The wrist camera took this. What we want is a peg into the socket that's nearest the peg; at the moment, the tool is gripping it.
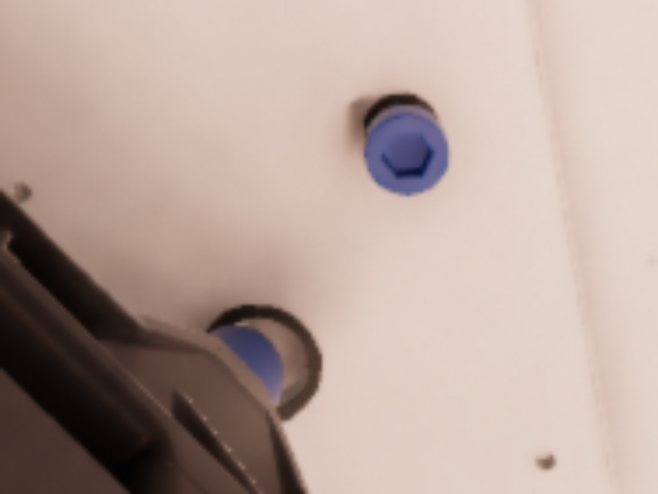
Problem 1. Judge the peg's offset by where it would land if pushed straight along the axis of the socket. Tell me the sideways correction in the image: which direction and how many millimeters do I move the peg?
Right, 3.5 mm
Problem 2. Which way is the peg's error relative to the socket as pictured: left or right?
Left
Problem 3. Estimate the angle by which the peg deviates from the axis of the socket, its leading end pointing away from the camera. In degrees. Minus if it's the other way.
+6.3
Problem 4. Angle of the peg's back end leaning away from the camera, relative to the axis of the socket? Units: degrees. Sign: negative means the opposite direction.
-6.3
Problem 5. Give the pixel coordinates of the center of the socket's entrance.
[260, 365]
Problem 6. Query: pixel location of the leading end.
[237, 371]
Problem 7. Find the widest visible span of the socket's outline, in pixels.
97
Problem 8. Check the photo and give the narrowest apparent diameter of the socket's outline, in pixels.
91
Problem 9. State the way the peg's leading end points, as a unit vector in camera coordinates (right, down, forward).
[0.23, 0.04, 0.97]
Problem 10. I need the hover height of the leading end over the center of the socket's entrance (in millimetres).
6.9
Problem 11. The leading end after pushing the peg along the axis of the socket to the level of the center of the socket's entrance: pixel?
[242, 355]
